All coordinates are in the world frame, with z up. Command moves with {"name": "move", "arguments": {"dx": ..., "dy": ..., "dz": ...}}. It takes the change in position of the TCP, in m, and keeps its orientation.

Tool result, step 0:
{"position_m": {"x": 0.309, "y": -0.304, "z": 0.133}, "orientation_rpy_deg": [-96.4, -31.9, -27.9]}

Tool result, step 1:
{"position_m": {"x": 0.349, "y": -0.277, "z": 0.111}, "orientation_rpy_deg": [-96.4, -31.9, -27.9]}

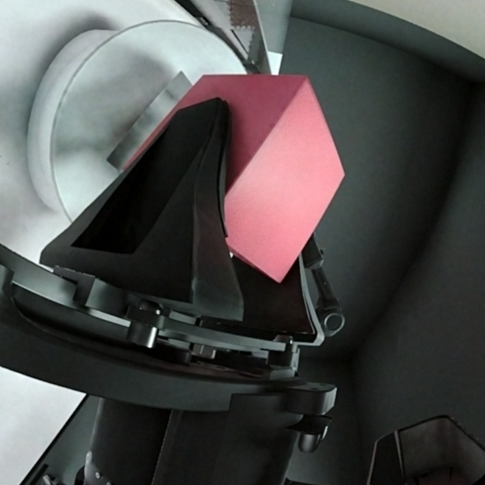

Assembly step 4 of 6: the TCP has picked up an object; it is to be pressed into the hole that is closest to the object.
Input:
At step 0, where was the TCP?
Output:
{"x": 0.309, "y": -0.304, "z": 0.133}

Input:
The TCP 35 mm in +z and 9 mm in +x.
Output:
{"name": "move", "arguments": {"dx": 0.009, "dy": 0.000, "dz": 0.035}}
